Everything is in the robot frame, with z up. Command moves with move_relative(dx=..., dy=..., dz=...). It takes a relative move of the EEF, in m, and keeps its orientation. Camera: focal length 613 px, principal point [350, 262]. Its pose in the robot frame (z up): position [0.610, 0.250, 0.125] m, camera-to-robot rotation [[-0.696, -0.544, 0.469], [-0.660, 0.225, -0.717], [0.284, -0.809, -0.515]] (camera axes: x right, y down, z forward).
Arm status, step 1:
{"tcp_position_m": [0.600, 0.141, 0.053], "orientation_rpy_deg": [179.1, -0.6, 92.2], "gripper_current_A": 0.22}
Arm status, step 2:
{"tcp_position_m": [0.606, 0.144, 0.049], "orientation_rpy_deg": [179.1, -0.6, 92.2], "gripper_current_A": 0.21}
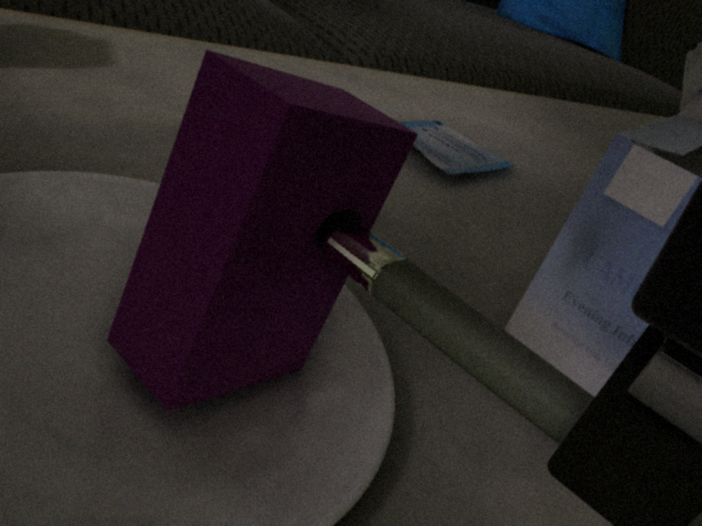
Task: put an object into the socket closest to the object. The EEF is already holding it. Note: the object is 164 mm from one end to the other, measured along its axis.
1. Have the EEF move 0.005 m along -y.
move_relative(dx=0.000, dy=-0.005, dz=0.000)

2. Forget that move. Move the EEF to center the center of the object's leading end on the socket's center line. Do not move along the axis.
move_relative(dx=0.000, dy=0.001, dz=0.002)

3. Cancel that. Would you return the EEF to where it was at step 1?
move_relative(dx=-0.006, dy=-0.003, dz=0.004)

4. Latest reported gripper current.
0.21 A
